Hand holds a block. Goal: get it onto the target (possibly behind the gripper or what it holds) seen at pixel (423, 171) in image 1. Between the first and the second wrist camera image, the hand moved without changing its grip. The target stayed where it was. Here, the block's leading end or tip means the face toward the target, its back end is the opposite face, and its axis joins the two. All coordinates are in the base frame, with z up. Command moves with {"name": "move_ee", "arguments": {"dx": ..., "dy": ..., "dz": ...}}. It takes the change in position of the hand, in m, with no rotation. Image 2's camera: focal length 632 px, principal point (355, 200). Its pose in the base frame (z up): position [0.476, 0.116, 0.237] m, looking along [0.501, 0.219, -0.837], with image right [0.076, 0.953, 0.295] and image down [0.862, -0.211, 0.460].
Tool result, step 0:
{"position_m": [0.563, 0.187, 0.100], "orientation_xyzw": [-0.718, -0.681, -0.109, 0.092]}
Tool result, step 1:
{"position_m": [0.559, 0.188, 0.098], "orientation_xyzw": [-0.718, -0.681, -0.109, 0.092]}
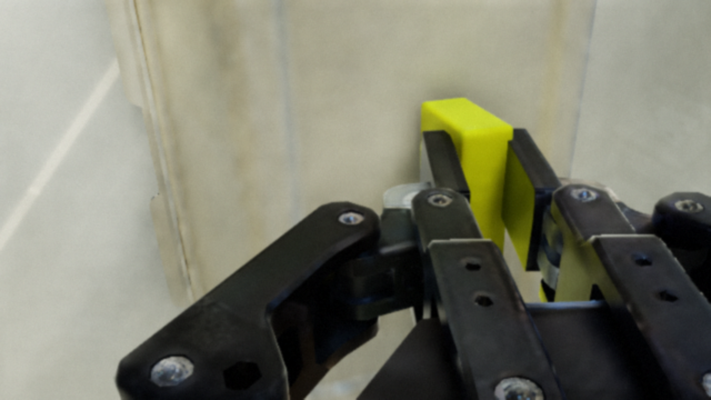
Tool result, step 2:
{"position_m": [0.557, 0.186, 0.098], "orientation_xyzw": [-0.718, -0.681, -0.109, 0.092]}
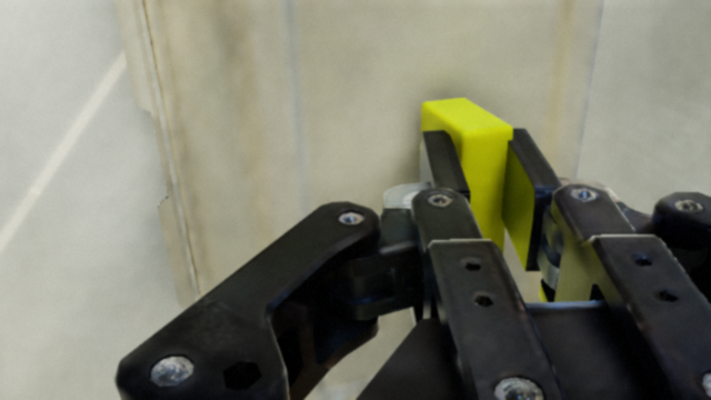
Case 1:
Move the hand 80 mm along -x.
{"name": "move_ee", "arguments": {"dx": -0.080, "dy": 0.000, "dz": 0.000}}
